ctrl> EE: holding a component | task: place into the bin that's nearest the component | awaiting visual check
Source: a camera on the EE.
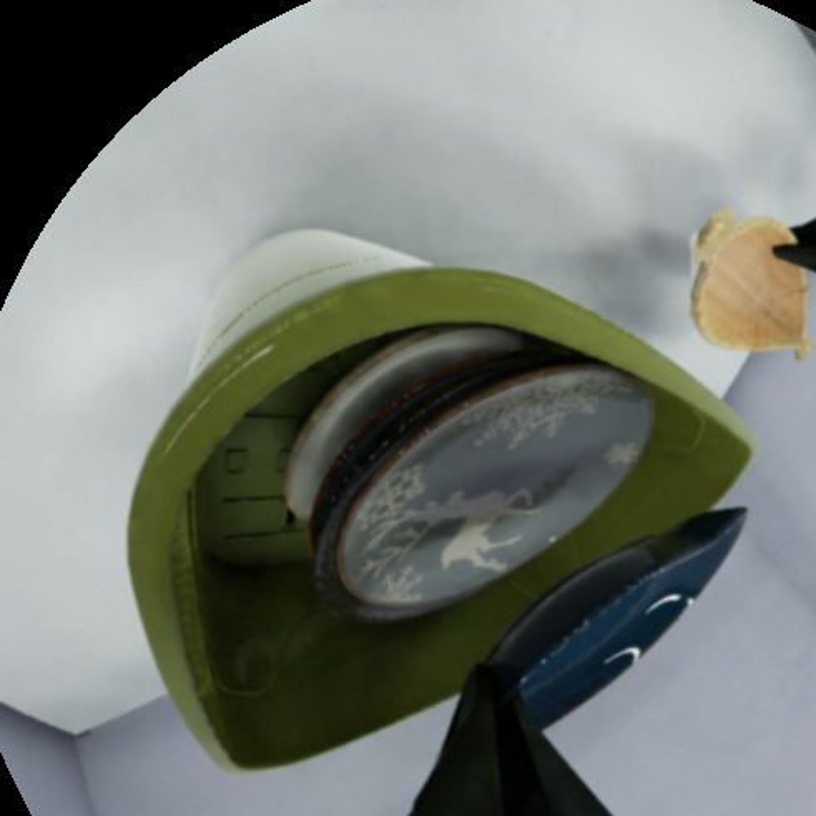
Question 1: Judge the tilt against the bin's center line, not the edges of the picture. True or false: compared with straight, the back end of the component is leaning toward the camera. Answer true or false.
true
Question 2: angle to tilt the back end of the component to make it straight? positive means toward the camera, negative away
-8.4°
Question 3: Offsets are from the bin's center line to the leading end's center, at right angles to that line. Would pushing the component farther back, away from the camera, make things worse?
No
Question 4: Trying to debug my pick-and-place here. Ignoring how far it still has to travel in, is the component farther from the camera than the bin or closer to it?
Closer
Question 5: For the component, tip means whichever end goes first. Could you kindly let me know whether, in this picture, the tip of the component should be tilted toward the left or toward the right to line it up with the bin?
The tip should be tilted toward the right.
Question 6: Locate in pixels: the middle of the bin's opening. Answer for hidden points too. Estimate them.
(553, 599)
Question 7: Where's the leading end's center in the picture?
(565, 621)
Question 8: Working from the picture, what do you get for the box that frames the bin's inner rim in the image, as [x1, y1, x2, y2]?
[176, 208, 761, 780]
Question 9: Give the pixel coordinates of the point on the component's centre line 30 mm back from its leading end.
(602, 664)
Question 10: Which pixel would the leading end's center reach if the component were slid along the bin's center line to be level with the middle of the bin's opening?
(545, 594)
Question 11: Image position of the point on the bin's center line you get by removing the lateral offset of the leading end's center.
(571, 624)
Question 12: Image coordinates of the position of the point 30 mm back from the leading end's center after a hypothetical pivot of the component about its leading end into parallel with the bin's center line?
(600, 666)
